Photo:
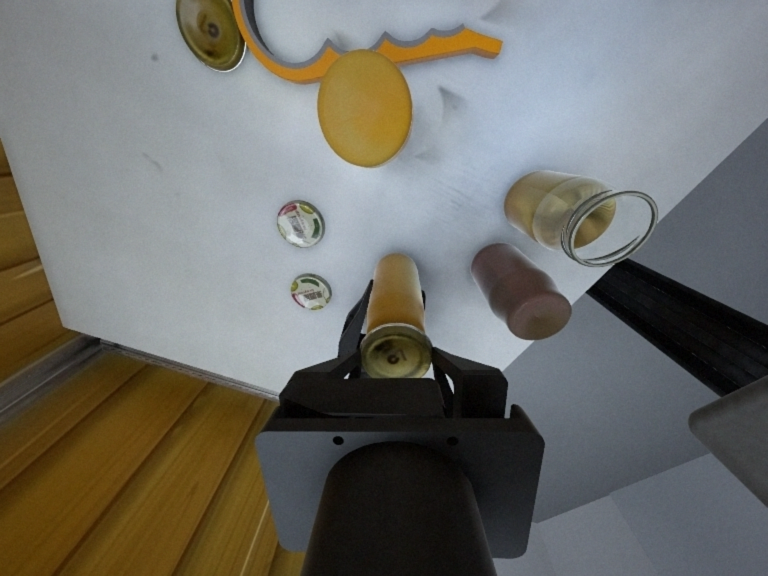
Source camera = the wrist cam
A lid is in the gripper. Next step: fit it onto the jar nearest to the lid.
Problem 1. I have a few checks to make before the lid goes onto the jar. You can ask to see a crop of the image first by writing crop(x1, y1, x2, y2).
crop(340, 270, 460, 390)
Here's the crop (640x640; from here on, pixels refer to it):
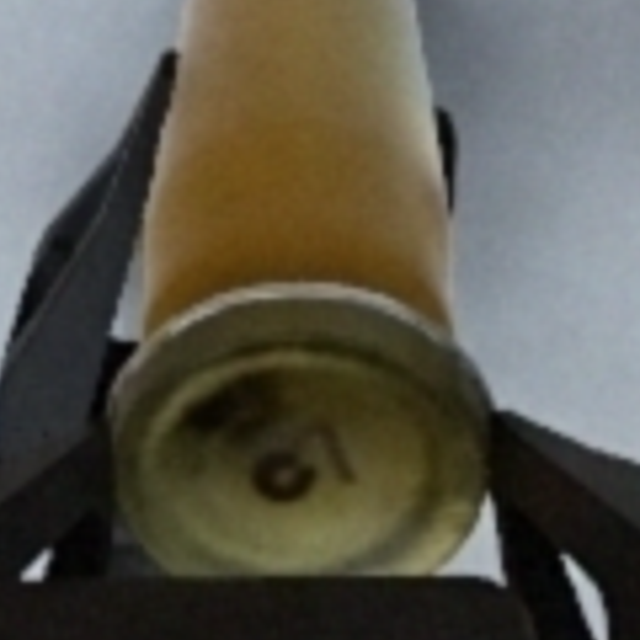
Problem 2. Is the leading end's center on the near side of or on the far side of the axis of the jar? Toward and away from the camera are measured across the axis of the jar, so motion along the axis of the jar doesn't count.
near side
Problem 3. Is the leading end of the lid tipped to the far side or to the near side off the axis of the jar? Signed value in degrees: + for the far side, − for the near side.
4
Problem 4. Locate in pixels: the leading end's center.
(300, 439)
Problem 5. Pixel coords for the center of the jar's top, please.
(297, 379)
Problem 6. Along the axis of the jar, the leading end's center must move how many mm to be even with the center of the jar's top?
15.3 mm
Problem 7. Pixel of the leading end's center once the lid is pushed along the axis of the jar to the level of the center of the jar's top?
(300, 369)
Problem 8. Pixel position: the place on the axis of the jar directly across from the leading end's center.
(296, 450)
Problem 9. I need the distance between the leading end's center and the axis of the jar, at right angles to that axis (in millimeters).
2.4 mm
